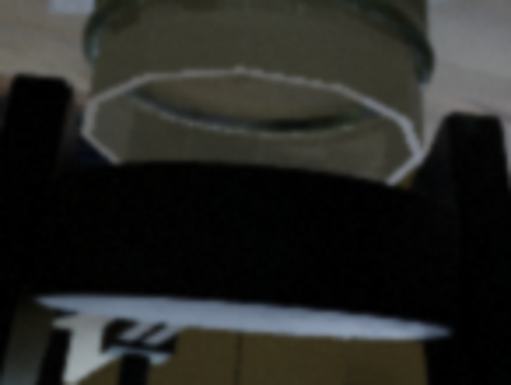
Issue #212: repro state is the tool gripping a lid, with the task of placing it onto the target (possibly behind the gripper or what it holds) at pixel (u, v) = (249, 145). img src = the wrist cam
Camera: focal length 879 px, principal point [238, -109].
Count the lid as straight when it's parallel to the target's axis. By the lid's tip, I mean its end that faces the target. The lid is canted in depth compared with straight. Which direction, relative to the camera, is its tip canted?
Toward the camera
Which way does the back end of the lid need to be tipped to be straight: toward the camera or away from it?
The back end needs to be tipped toward the camera.
